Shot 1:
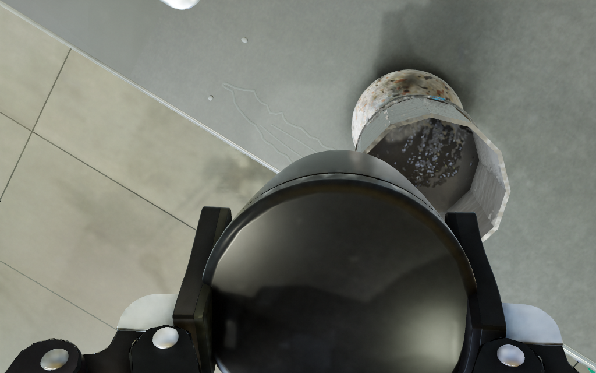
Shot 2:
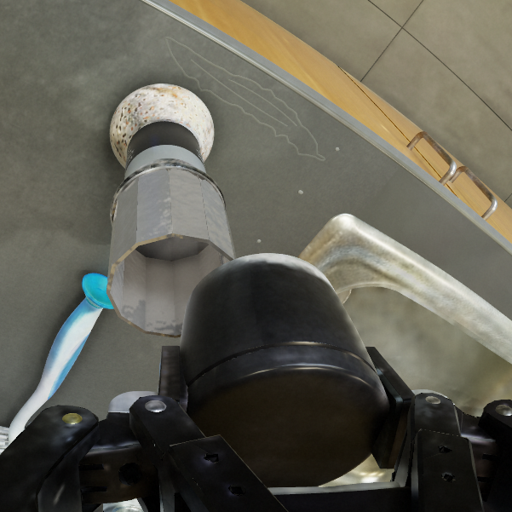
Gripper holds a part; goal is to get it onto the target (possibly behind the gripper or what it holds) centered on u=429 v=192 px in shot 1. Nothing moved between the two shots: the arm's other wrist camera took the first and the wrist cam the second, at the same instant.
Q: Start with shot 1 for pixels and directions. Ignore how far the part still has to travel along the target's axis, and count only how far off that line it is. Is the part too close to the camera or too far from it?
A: Too far
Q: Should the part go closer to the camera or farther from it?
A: Closer
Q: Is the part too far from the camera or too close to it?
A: Too far from the camera, by 4 mm.
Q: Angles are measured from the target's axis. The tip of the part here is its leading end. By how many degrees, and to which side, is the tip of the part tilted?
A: 2.6° to the left
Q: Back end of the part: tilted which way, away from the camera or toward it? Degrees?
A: Away from the camera, 1.7°
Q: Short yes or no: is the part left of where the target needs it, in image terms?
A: Yes
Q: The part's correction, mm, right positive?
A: 28 mm
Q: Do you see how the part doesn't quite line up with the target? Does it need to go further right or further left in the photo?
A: It needs to go further right.
